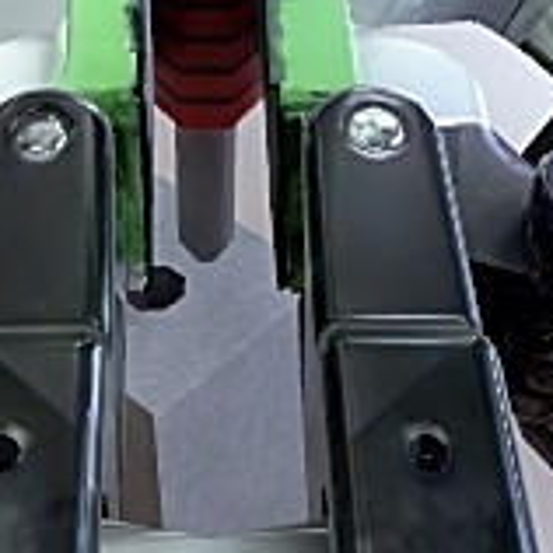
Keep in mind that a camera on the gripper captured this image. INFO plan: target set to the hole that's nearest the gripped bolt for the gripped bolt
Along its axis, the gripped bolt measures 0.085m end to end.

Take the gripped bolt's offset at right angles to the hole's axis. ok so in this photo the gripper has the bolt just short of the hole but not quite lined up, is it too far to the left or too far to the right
too far to the right
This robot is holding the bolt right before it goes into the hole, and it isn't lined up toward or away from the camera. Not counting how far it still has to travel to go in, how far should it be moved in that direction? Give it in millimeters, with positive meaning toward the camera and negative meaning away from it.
-2 mm
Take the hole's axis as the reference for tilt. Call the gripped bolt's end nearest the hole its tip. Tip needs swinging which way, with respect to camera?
Toward the camera.
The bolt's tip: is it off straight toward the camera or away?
Away, by 25°.
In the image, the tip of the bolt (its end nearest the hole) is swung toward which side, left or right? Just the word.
left
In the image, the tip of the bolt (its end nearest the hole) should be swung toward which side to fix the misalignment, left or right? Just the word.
right
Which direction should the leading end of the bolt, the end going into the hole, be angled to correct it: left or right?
right
